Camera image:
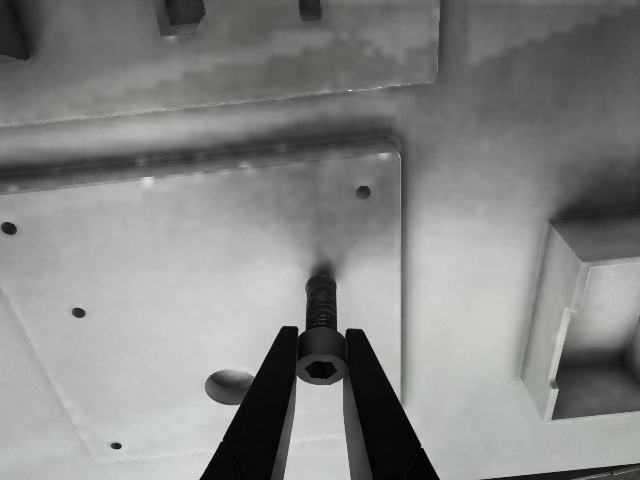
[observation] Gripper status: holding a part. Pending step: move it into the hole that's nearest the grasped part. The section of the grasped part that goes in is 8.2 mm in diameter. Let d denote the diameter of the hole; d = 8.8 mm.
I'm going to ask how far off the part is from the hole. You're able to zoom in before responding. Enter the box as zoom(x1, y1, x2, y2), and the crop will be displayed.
zoom(240, 230, 390, 380)
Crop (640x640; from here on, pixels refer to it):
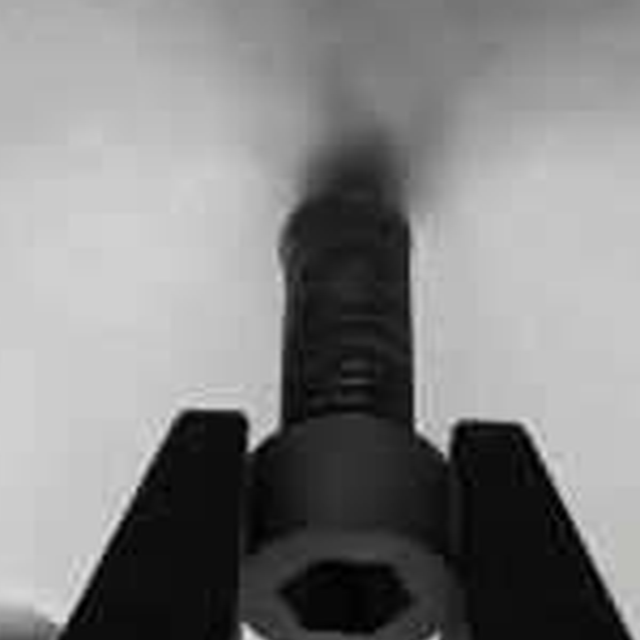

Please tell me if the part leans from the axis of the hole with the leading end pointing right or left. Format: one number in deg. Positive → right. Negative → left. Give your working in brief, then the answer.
Leading end at [348, 238]
20 mm back along its center line: [346, 479]
If it were straight, that would be at [368, 453]
The difference has a component of 24.9 px left
At about 17.12 px/mm, that's 24.9 / 17.12 = 1.5 mm
Its tail end leans asin(1.5 / 20) = 4° that way, so its leading end points right
Answer: 4

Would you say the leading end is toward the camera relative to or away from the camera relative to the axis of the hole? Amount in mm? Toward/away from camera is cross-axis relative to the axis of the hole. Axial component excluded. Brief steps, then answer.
Leading end at [348, 238], hole at [346, 245]
Gap along the axis ≈ 1.8 mm
Pushed straight in, it lands at [346, 222]
Its miss has a component of 23.0 px toward the camera
Scale that way ≈ 11.81 px/mm
Offset = 23.0 / 11.81 = 1.9 mm
Answer: 1.9 mm toward

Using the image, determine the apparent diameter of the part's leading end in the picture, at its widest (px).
124

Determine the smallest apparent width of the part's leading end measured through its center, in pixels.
88

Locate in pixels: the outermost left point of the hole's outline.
[279, 251]

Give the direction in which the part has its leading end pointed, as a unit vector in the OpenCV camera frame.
[0.01, -0.64, 0.77]
